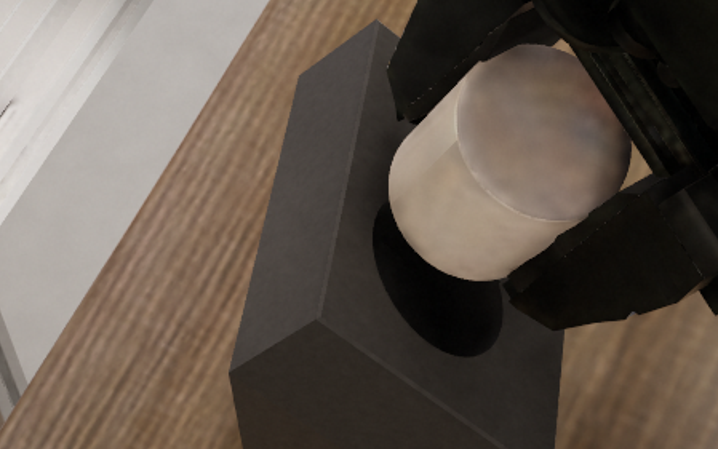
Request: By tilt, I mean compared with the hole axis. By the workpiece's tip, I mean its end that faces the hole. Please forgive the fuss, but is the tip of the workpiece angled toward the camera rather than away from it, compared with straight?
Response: No
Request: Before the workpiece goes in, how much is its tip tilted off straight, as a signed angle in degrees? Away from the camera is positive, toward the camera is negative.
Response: +27°
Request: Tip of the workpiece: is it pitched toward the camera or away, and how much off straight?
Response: Away, 27°
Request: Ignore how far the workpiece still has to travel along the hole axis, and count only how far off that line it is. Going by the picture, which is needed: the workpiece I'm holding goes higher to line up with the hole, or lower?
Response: lower
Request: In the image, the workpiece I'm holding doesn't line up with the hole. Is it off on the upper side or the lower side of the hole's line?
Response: upper
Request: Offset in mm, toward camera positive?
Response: -2.8 mm
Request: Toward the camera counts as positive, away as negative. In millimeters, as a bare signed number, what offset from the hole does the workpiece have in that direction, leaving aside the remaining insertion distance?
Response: -2.8
